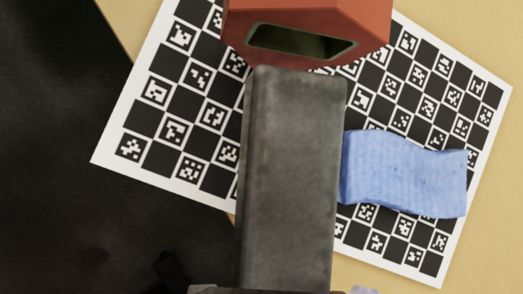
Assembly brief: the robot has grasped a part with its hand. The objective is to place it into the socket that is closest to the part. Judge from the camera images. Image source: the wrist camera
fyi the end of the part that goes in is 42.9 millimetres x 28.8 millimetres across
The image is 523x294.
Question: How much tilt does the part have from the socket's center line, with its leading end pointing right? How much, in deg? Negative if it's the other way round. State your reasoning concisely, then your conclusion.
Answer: Leading end at [294, 75]
50 mm back along its center line: [285, 182]
If it were straight, that would be at [284, 182]
The difference has a component of 1.3 px right
At about 2.13 px/mm, that's 1.3 / 2.13 = 0.6 mm
Its tail end leans asin(0.6 / 50) = 1° that way, so its leading end points left
Final answer: -1
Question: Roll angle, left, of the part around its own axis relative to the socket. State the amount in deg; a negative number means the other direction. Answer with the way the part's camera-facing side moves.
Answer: 2
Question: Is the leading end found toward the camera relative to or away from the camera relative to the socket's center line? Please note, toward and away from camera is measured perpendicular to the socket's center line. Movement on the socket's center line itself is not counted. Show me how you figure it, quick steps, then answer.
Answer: Leading end at [294, 75], socket at [298, 43]
Gap along the axis ≈ 16.8 mm
Pushed straight in, it lands at [298, 39]
Its miss has a component of 3.9 px toward the camera
Scale that way ≈ 0.74 px/mm
Offset = 3.9 / 0.74 = 5.3 mm
Final answer: toward
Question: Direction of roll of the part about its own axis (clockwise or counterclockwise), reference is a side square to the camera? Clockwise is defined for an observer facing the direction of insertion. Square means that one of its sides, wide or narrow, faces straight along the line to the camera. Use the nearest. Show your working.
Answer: Across its leading end, its midline runs from [251, 69] to [335, 82]
Square to the camera, that would run from [250, 72] to [339, 79]
So it's rolled about 16° clockwise
Final answer: clockwise
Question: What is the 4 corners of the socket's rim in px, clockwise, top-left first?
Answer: [259, 22], [356, 42], [327, 60], [246, 44]
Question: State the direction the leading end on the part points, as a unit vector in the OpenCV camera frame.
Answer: [0.09, -1.00, -0.01]
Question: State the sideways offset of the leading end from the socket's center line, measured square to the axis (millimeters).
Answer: 5.3 mm
